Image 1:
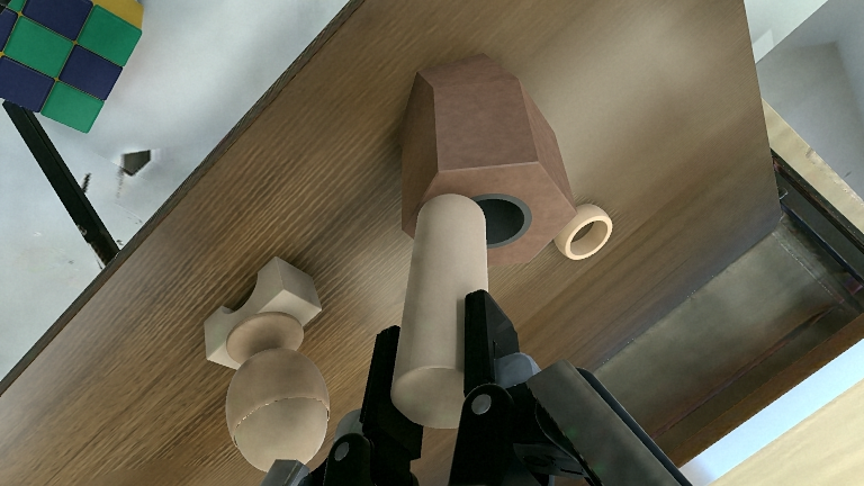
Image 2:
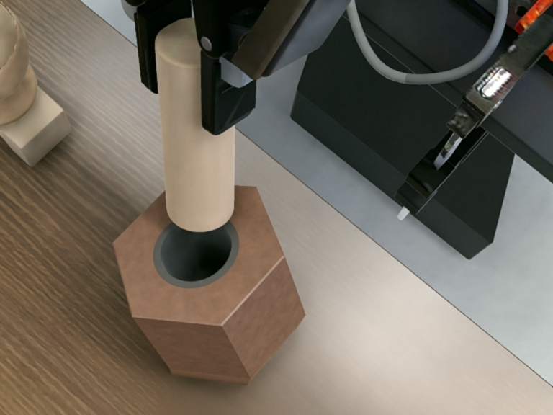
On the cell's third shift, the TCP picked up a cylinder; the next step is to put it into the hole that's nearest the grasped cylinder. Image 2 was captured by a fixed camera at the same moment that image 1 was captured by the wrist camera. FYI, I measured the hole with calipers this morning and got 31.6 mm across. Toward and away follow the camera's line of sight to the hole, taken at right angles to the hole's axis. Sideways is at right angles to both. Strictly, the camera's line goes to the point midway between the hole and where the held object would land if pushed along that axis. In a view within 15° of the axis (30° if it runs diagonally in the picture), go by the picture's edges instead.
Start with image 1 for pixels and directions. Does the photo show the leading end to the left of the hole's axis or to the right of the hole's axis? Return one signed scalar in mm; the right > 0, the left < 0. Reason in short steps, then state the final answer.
Leading end at (451, 221), hole at (489, 223)
Gap along the axis ≈ 4.1 mm
Pushed straight in, it lands at (450, 214)
Its miss has a component of 37.2 px to the left
Scale that way ≈ 2.26 px/mm
Offset = 37.2 / 2.26 = 16.5 mm
=> -16.5
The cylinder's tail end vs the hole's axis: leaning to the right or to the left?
left
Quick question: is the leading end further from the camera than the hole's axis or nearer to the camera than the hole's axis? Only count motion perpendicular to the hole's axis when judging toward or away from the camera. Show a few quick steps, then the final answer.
Image 1: leading end at (451, 221), hole at (489, 223)
Image 2: leading end at (200, 207), hole at (195, 248)
Let g be the gap along the axis, d the offset away from image 1's camera, and s the offset to the right in image 1
s ≈ -16.4 mm
In image 1 it looks -2.8 mm out along the axis: 0.77 g + 0.64 d + 0.03 s = -2.8
In image 2 it looks 10.0 mm across the axis (right is positive): -1.0 d - 0.1 s = 10.0
Solving: g = 4.0 mm, d = -8.4 mm
=> nearer
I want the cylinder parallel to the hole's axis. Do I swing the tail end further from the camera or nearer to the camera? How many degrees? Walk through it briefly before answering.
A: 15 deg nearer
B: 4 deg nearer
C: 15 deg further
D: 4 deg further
If it were straight, the cylinder would be seen about 50° from end-on
It's seen about 35° from end-on
Its tail end leans 50 - 35 = 15° nearer to the camera, so its leading end points further from the camera
=> C
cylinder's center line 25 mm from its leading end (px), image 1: (449, 258)
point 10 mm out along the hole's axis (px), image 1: (491, 240)
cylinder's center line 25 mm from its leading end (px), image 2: (199, 167)
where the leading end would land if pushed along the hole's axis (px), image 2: (202, 212)
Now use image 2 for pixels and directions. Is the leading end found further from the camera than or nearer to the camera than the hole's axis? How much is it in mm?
15.7 mm further
